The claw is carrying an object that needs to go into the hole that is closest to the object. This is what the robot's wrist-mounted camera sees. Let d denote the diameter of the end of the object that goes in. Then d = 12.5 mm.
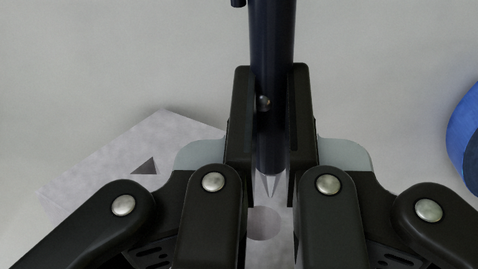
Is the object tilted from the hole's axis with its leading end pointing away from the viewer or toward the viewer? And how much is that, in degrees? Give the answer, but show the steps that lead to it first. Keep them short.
Leading end at (270, 196)
50 mm back along its center line: (271, 99)
If it were straight, that would be at (271, 88)
The difference has a component of 9.9 px toward the viewer
At about 1.55 px/mm, that's 9.9 / 1.55 = 6.4 mm
Its back end leans asin(6.4 / 50) = 7° that way, so its leading end points away from the viewer
So: 7 degrees away
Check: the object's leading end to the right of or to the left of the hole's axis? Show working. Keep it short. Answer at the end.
Leading end at (270, 196), hole at (259, 222)
Gap along the axis ≈ 8.2 mm
Pushed straight in, it lands at (270, 210)
Its miss has a component of 10.6 px to the right
Scale that way ≈ 2.41 px/mm
Offset = 10.6 / 2.41 = 4.4 mm
So: right
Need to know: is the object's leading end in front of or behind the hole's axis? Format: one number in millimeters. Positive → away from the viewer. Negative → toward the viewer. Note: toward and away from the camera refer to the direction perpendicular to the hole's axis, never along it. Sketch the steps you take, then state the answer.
Leading end at (270, 196), hole at (259, 222)
Gap along the axis ≈ 8.2 mm
Pushed straight in, it lands at (270, 210)
Its miss has a component of 12.3 px away from the viewer
Scale that way ≈ 1.85 px/mm
Offset = 12.3 / 1.85 = 6.6 mm
So: 6.6
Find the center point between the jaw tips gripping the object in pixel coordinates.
(271, 88)
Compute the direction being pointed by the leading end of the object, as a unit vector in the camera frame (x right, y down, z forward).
[0.06, 0.73, 0.69]
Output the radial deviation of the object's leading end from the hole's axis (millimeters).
8.0
